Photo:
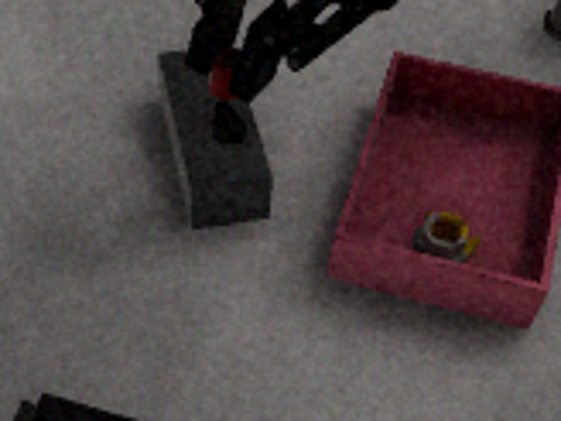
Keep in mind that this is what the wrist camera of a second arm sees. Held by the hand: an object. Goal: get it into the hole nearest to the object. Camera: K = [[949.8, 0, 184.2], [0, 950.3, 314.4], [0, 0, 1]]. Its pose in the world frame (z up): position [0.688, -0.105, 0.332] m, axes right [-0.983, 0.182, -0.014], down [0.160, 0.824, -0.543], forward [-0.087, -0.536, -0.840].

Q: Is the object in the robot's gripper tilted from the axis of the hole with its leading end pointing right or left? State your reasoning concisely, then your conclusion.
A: Leading end at (222, 76)
10 mm back along its center line: (227, 57)
If it were straight, that would be at (223, 55)
The difference has a component of 4.1 px right
At about 2.84 px/mm, that's 4.1 / 2.84 = 1.4 mm
Its top leans asin(1.4 / 10) = 8° that way, so its leading end points left
So: Left
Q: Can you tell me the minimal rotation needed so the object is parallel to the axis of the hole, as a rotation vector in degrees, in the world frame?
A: [8, 7, 0]
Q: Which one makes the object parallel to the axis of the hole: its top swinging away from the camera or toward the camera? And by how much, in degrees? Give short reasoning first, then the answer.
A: If it were straight, the object would be seen about 47° from end-on
It's seen about 42° from end-on
Its top leans 47 - 42 = 5° toward the camera, so its leading end points away from the camera
So: Away, 5 deg
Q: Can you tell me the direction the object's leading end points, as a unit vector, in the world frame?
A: [0.12, -0.14, -0.98]
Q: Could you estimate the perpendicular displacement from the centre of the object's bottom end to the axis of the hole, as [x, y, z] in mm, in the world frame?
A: [-2.6, -2.0, 0.0]
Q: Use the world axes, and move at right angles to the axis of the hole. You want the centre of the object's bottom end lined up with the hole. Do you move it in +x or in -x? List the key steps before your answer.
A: Move right ≈ 2.1 mm, along [-0.97, 0.23, 0.00]
Move away from the camera ≈ 2.5 mm, along [-0.23, -0.97, 0.00]
x: 2.1 × -0.97 + 2.5 × -0.23 = -2.6 mm
So: -x
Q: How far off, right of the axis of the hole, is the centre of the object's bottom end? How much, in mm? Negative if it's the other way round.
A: -2.1
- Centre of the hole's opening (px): (227, 122)
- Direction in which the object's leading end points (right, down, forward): [-0.13, 0.44, 0.89]
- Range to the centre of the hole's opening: 37.3 cm
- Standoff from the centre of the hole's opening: 25.5 mm
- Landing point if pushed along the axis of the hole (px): (221, 126)
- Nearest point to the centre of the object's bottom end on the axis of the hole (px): (228, 72)
